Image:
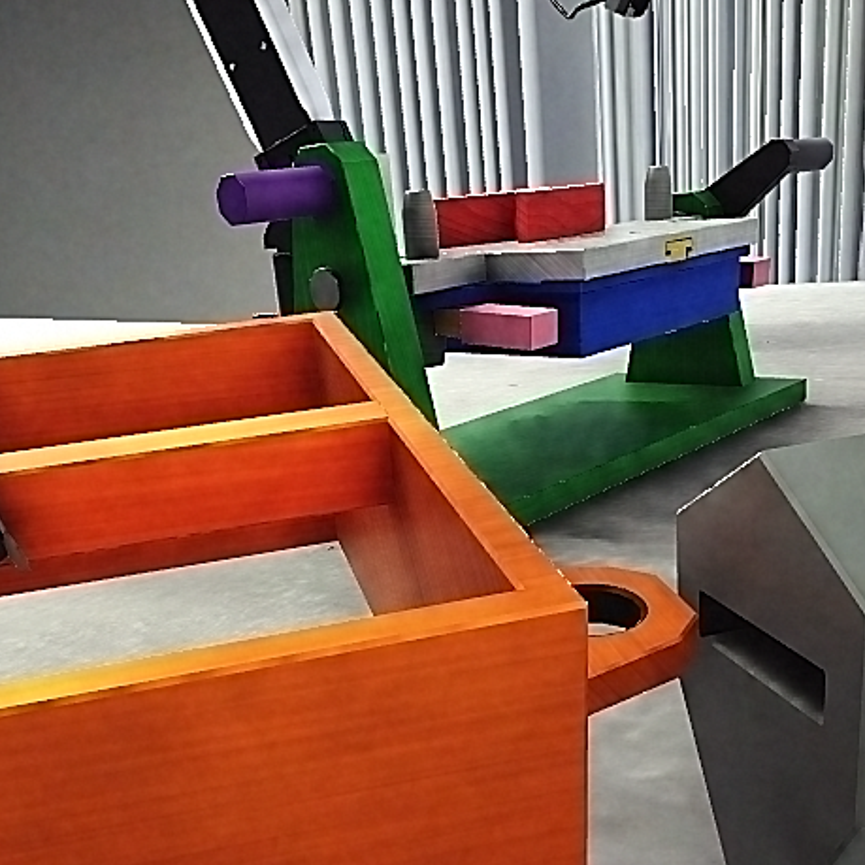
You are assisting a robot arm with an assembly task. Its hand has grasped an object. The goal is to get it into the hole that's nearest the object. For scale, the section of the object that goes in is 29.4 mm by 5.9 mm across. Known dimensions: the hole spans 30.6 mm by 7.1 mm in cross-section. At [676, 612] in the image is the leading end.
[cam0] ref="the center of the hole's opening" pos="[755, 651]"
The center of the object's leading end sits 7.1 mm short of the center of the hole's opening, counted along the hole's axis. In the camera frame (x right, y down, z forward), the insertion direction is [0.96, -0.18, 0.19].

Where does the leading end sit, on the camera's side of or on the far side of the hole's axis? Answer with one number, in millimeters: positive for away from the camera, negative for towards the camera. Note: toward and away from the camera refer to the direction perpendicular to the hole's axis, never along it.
5.3
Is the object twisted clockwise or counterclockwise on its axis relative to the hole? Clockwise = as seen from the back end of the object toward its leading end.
clockwise
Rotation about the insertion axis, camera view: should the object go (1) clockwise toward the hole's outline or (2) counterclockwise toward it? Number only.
2
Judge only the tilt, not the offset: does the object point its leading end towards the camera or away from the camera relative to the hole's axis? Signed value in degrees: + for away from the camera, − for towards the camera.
0.0
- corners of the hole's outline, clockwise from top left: [699, 589], [825, 671], [823, 727], [699, 636]
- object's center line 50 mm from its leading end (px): [300, 684]
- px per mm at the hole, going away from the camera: 3.7
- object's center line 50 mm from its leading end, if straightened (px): [300, 684]
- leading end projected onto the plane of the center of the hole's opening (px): [725, 603]
